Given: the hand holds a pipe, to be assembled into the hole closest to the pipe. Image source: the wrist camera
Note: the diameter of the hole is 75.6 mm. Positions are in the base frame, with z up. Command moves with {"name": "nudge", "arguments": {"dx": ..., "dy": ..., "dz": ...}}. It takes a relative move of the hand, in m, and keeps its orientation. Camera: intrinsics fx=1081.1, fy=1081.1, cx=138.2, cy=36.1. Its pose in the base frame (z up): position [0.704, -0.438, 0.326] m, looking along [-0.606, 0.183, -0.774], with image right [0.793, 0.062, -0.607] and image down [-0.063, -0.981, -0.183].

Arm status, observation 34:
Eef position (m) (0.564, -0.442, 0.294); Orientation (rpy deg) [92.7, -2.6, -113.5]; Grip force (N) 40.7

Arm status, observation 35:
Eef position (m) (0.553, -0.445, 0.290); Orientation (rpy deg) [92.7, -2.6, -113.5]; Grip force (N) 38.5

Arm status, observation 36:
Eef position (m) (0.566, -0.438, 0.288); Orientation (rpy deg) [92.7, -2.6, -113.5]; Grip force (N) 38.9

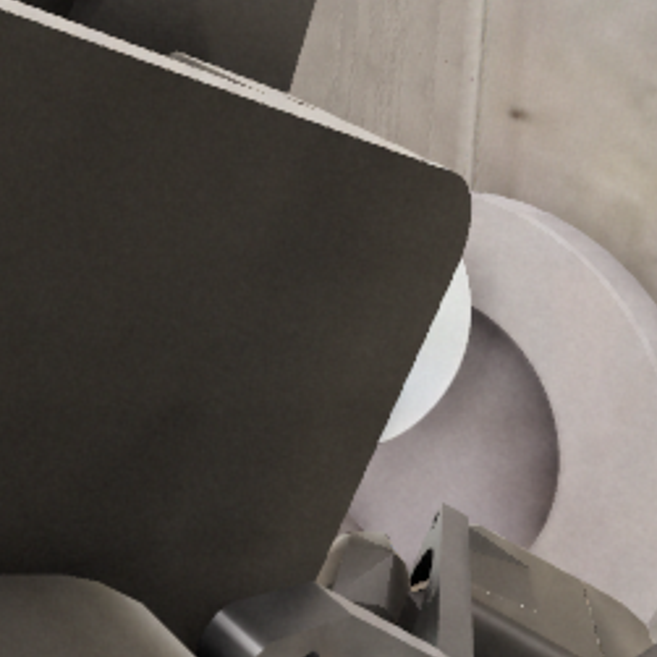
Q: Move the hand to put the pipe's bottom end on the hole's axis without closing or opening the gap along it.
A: {"name": "nudge", "arguments": {"dx": 0.018, "dy": -0.032, "dz": 0.000}}
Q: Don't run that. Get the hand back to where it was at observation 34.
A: {"name": "nudge", "arguments": {"dx": -0.002, "dy": -0.004, "dz": 0.006}}
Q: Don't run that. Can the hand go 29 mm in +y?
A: {"name": "nudge", "arguments": {"dx": 0.000, "dy": 0.029, "dz": 0.000}}
